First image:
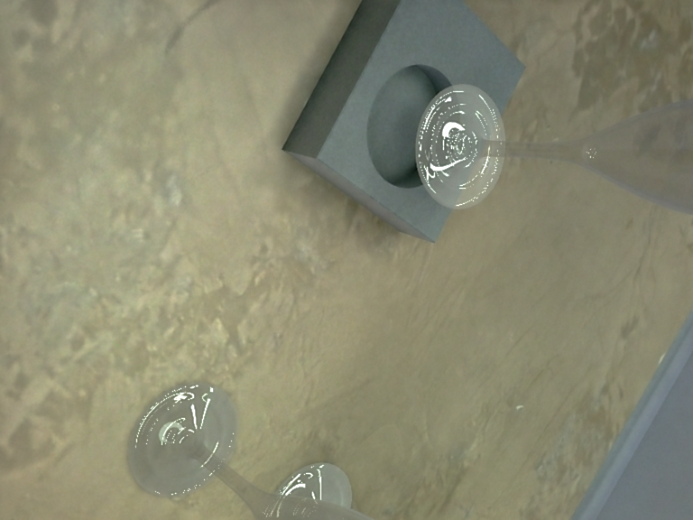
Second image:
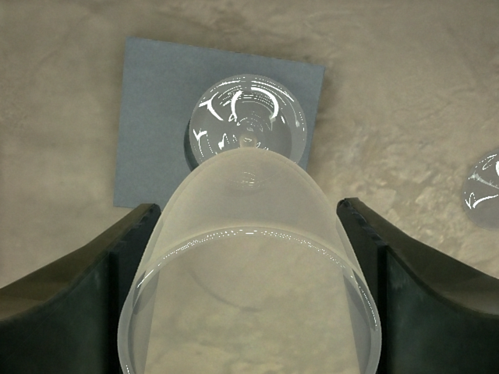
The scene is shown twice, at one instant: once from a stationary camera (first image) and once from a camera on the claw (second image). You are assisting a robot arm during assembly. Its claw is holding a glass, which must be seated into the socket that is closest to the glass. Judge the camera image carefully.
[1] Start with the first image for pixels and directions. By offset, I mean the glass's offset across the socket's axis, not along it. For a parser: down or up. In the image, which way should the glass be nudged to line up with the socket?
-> up

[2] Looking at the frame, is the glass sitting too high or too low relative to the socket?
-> Too low

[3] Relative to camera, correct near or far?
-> Near

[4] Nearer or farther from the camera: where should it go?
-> nearer

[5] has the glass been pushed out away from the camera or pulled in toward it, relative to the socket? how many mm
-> pushed out away from the camera, 11.7 mm

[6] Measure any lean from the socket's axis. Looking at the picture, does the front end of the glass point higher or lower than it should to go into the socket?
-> lower

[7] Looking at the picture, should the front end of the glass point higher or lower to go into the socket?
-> higher

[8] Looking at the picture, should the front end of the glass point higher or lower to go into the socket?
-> higher
